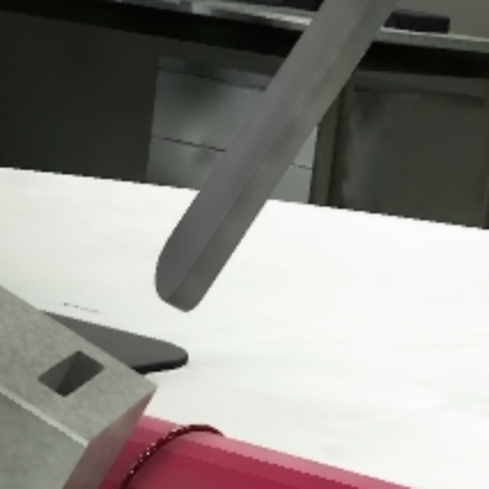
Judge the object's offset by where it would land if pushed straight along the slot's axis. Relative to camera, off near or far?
Near

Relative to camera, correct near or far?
Far

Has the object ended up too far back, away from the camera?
No

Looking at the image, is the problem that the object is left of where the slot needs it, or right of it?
It's right of it.

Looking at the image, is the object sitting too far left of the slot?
No

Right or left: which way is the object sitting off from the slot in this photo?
right

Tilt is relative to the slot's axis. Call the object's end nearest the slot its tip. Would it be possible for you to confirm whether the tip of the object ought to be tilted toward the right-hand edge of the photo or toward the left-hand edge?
It ought to be tilted toward the right-hand edge.

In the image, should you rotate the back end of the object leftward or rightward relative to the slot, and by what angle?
Leftward, 2°
